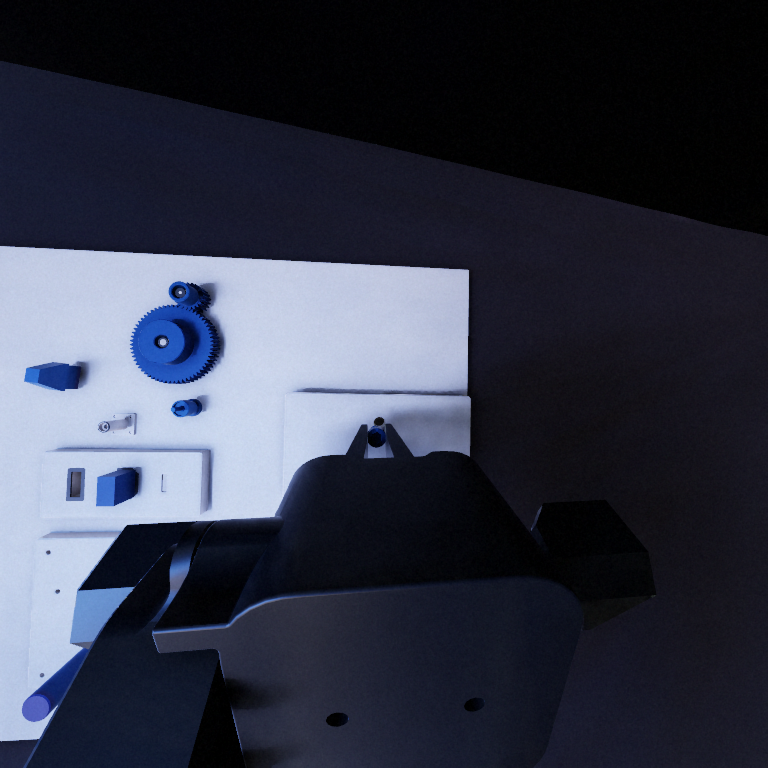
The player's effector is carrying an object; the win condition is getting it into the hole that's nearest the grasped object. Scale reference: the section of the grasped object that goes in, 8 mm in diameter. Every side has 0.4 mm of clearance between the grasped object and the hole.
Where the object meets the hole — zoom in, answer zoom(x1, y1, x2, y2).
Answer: zoom(330, 380, 430, 480)
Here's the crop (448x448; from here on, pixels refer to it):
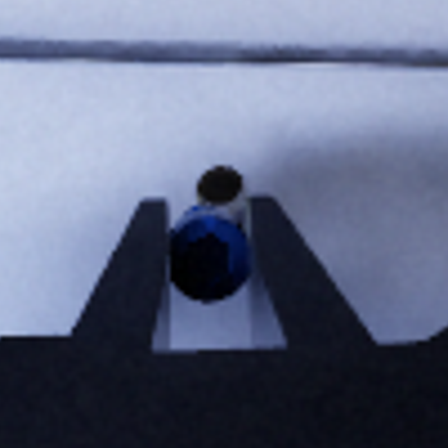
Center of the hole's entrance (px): (221,191)
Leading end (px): (202,227)
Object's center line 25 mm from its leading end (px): (208,255)
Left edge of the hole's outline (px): (196,191)
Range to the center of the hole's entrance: 20.5 cm
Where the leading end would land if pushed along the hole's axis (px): (200,216)
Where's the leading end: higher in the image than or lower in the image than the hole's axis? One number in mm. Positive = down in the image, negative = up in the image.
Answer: 4.5
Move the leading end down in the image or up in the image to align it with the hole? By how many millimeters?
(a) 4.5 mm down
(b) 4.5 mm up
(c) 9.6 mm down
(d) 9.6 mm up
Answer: b
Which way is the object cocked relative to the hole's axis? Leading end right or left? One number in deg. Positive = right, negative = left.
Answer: -1
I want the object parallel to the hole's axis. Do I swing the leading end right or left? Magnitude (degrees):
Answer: Right, 1 degree
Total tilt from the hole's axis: 1 degree
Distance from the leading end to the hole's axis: 5.8 mm
